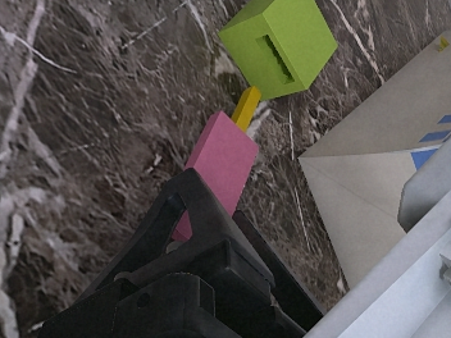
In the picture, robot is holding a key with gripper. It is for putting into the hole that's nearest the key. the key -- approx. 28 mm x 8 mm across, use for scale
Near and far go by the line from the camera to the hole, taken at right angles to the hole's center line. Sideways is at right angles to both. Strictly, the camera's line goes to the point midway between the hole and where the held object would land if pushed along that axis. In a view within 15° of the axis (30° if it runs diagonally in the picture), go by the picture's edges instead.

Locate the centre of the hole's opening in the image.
(275, 60)
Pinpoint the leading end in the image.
(254, 89)
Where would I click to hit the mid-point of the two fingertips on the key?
(208, 199)
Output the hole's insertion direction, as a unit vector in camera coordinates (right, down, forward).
[0.50, -0.67, 0.55]
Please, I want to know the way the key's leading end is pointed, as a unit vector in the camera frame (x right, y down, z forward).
[0.32, -0.75, 0.57]
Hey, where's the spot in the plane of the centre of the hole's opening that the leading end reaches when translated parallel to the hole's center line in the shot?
(264, 76)
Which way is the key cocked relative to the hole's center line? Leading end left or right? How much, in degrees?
left, 11 degrees
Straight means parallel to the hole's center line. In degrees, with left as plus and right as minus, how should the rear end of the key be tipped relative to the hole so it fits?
+11°
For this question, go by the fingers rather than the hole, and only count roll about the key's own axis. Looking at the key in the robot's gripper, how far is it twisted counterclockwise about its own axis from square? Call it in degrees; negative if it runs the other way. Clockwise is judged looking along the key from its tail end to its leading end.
6
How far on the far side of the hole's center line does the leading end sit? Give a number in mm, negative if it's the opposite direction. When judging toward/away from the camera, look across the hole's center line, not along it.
14
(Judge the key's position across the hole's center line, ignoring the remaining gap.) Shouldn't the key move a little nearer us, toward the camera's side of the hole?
Yes
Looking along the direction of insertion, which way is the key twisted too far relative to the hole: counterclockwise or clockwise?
counterclockwise
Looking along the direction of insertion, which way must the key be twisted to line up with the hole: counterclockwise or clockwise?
clockwise
